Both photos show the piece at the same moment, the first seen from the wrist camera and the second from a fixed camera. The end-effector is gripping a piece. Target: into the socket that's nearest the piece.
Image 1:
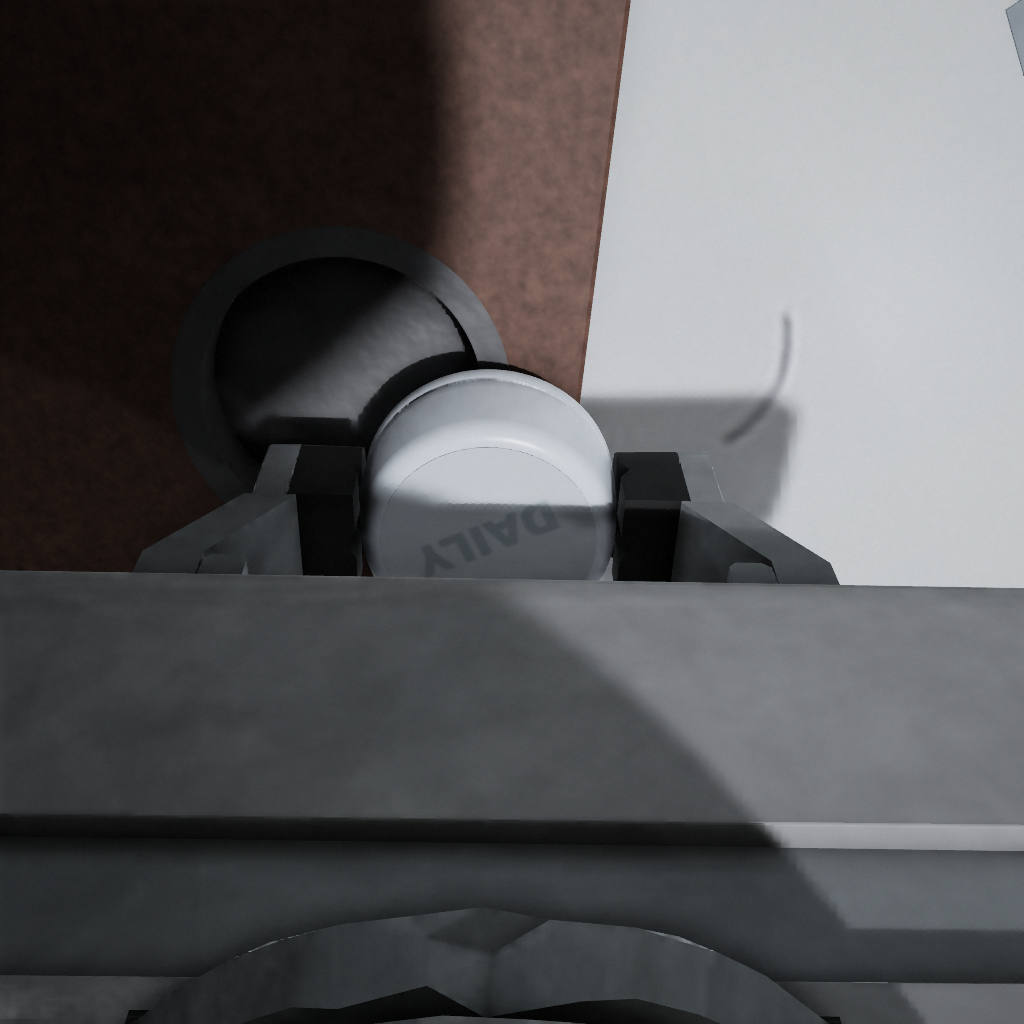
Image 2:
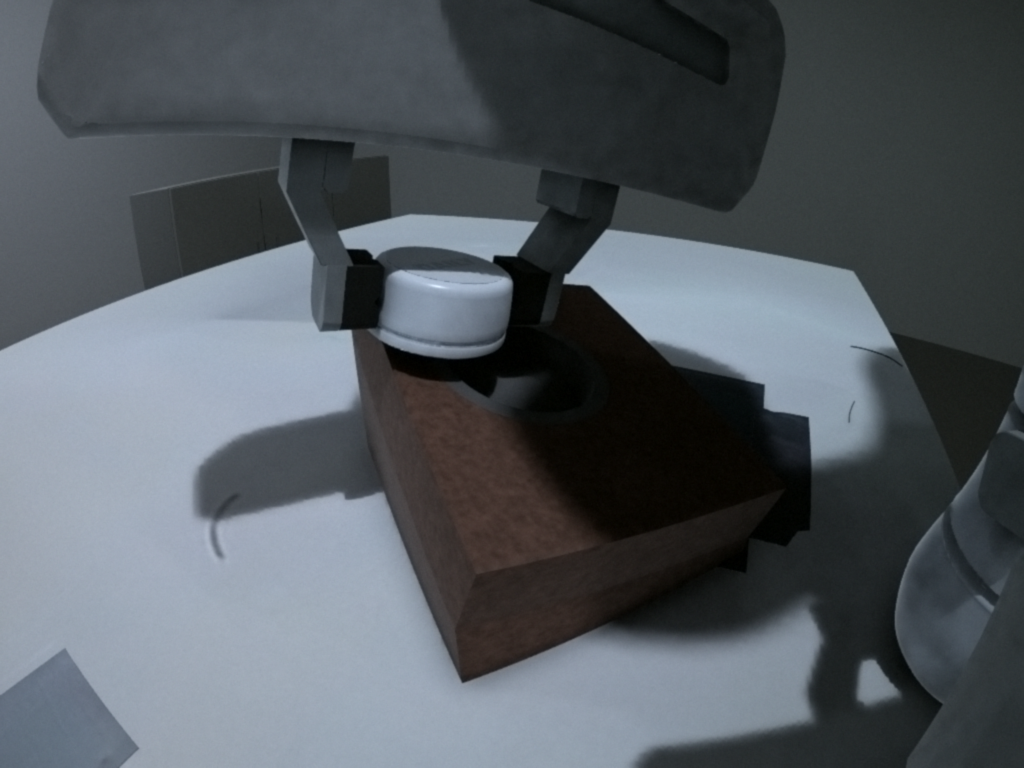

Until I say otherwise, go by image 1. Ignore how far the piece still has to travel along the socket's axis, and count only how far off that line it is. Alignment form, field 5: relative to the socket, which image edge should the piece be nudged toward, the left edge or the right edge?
Left edge

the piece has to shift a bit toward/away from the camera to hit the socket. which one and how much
toward, 9.0 mm

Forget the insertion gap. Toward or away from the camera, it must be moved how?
Toward the camera

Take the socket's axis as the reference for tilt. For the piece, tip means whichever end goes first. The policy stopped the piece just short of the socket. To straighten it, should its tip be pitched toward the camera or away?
Its tip should be pitched away from the camera.

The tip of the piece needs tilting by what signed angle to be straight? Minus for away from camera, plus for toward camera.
-8°
